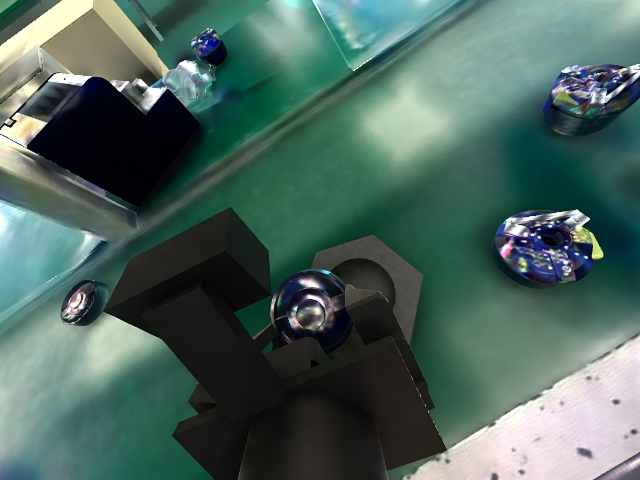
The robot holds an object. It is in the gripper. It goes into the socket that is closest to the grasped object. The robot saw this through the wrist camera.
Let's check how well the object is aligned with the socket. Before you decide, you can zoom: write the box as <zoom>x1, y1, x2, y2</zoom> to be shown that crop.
<zoom>180, 240, 410, 470</zoom>
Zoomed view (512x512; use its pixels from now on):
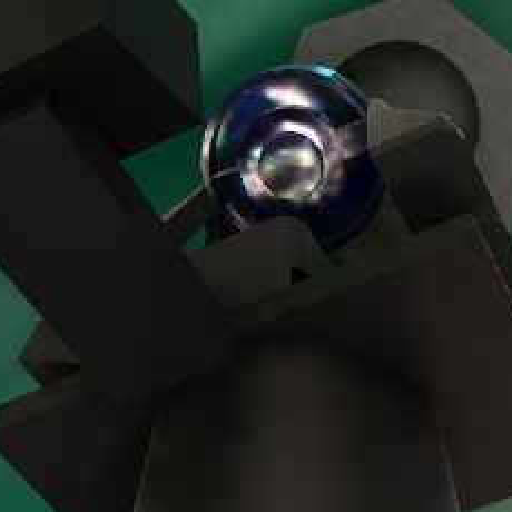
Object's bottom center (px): [300, 150]
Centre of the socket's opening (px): [393, 118]
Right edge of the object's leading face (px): [387, 142]
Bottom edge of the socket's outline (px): [399, 206]
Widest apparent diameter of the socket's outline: 166 px
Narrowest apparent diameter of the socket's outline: 164 px
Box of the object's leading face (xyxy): [218, 63, 387, 236]
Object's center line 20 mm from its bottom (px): [291, 165]
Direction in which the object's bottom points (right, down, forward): [0.15, 0.01, 0.99]
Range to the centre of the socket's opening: 24.0 cm

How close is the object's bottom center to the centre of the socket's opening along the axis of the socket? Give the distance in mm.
Unclear from this far: about 17 to 42 mm. A closer look would settle it.
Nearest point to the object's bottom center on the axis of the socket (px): [381, 104]
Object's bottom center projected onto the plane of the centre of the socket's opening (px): [321, 160]

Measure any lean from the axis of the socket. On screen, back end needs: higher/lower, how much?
Higher, 23°

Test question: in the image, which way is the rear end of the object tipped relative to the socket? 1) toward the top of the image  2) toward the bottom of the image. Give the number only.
2

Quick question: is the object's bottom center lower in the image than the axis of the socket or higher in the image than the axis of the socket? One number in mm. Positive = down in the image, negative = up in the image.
15.2

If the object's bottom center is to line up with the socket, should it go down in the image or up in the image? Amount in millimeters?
Up, 15.2 mm

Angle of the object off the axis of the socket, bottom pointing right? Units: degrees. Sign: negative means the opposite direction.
-7

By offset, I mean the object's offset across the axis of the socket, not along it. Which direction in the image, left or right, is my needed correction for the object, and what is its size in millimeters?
Right, 31.4 mm
